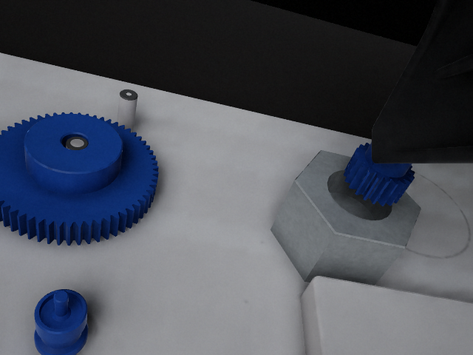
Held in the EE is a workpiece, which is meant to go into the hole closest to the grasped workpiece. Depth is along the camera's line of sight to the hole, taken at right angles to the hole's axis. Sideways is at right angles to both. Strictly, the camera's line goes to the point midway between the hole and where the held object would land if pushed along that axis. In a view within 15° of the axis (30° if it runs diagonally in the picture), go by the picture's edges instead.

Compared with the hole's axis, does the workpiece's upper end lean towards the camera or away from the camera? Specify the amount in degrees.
away, 1°
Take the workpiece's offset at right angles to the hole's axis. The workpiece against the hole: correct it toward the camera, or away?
toward the camera
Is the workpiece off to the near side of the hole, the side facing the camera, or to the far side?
far
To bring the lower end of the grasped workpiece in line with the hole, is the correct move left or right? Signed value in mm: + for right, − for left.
-2
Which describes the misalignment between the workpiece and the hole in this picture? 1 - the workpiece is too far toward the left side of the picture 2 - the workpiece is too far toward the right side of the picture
2
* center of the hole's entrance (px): (359, 194)
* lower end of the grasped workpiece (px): (371, 184)
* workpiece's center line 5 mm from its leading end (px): (377, 174)
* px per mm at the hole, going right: 2.8
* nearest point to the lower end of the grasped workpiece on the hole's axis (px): (365, 185)
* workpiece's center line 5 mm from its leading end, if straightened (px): (378, 174)
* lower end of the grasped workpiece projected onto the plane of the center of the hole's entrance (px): (366, 192)
